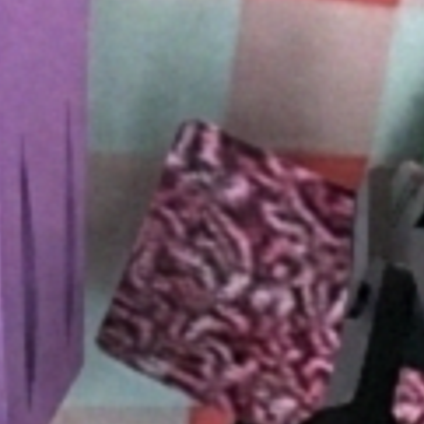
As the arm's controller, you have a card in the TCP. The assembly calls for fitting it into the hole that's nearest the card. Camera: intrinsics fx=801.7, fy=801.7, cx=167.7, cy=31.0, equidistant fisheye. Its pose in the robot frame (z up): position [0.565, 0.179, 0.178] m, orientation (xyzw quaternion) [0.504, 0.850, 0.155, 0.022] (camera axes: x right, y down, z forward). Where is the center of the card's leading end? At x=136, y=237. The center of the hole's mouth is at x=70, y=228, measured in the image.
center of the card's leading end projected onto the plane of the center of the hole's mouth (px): x=71, y=226
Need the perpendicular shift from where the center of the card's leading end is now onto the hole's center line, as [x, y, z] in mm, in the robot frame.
[0.3, -0.1, 0.5]
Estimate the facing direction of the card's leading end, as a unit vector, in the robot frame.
[0.14, -0.89, -0.44]
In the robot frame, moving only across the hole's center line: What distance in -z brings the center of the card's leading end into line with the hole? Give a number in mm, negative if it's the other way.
0
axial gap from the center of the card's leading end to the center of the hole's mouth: 13 mm
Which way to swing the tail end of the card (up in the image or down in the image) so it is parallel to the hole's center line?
up
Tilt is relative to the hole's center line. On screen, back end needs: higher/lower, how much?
Higher, 18°
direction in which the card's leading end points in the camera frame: [-0.89, -0.40, 0.23]
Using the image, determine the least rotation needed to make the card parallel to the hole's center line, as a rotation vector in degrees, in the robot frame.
[-3, -8, 16]
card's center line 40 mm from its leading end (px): x=324, y=328
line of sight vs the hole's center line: 72 degrees
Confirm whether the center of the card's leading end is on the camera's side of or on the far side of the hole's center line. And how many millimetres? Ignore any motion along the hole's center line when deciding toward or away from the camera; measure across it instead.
Unclear from this view: probably between 6 mm to the camera's side and 4 mm to the far side. A closer look or another angle would help.
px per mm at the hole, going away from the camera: 1.5
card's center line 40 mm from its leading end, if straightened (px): x=344, y=266
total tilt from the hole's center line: 18 degrees
